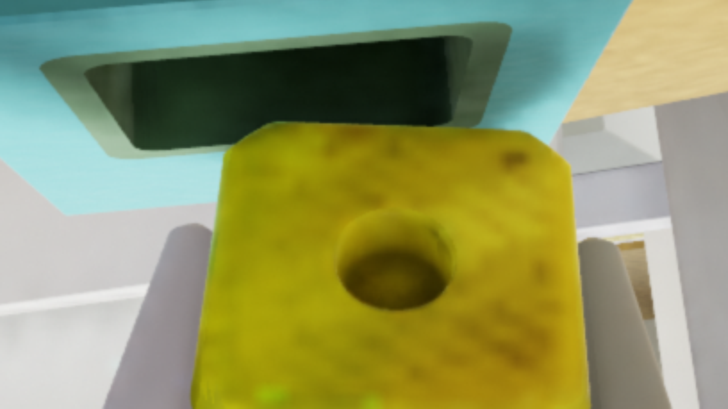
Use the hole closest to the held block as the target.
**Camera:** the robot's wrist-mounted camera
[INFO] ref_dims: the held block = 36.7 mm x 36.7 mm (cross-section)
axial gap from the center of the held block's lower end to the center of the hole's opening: 13 mm
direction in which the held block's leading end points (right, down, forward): [0.02, -0.71, 0.71]
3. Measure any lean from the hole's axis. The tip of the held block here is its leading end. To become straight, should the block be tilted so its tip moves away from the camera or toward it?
It should be tilted so its tip moves toward the camera.
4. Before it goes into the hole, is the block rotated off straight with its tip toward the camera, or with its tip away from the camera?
It's rotated with its tip away from the camera.
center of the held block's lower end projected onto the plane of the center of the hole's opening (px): (384, 113)
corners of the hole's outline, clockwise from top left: (77, 66), (476, 33), (451, 125), (137, 152)
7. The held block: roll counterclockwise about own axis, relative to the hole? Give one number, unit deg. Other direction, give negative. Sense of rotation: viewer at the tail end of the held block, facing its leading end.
-1
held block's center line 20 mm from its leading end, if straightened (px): (411, 397)
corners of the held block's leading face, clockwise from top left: (230, 110), (566, 121), (534, 311), (247, 301)
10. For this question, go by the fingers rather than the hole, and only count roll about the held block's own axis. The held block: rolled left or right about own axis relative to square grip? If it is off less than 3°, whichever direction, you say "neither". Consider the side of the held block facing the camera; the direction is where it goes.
neither
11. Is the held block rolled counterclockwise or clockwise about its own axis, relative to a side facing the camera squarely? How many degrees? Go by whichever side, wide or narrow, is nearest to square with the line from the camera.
0°
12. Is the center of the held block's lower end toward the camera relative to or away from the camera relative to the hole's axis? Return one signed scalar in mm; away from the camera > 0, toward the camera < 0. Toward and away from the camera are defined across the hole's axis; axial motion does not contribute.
10
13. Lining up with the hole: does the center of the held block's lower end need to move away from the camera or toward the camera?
toward
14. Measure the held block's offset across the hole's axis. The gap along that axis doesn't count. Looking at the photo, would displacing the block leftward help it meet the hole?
Yes
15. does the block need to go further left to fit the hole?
yes
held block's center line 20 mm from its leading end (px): (390, 371)
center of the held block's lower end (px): (394, 218)
